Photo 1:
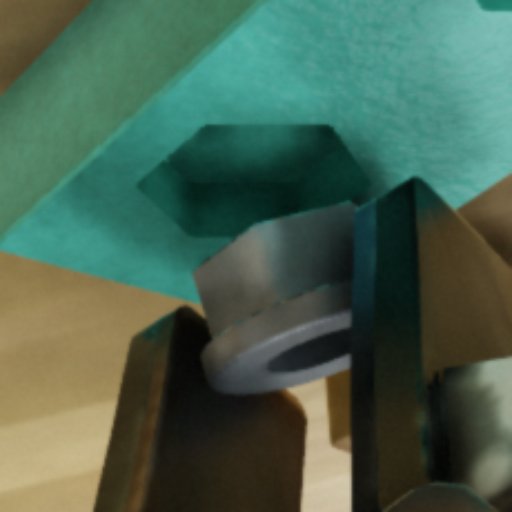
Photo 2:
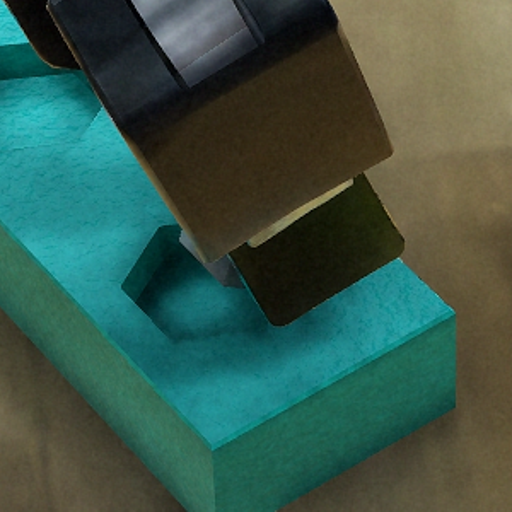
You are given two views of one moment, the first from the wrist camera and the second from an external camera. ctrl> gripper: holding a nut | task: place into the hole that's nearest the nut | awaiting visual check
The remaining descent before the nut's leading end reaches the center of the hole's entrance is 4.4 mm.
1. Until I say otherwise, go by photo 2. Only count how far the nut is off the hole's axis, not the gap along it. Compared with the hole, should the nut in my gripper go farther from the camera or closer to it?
It should go closer to the camera.
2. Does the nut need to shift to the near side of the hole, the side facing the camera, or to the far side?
near
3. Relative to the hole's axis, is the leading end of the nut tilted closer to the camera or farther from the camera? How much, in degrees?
9° closer
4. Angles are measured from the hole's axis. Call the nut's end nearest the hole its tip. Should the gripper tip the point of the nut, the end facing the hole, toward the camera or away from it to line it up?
Away from it
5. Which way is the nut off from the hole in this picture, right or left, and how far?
Right, 6 mm
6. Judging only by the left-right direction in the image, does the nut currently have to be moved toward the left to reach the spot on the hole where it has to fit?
Yes
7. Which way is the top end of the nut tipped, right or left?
It's tipped right.
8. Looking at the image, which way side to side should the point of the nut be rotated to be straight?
Right
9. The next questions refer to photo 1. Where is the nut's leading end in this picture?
(286, 246)
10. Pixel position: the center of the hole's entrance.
(255, 184)
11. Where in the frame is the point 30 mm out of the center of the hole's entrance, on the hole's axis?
(285, 468)
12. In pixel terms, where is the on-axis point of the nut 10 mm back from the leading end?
(317, 335)
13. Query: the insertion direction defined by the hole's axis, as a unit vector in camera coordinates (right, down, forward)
[-0.09, -0.76, 0.64]
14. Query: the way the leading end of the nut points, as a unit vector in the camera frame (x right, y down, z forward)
[-0.30, -0.83, 0.48]
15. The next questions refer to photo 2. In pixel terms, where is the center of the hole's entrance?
(211, 278)
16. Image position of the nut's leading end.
(254, 249)
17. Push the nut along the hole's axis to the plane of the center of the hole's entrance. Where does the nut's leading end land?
(255, 271)
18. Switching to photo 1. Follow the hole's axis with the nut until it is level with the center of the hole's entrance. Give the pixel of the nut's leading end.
(282, 210)
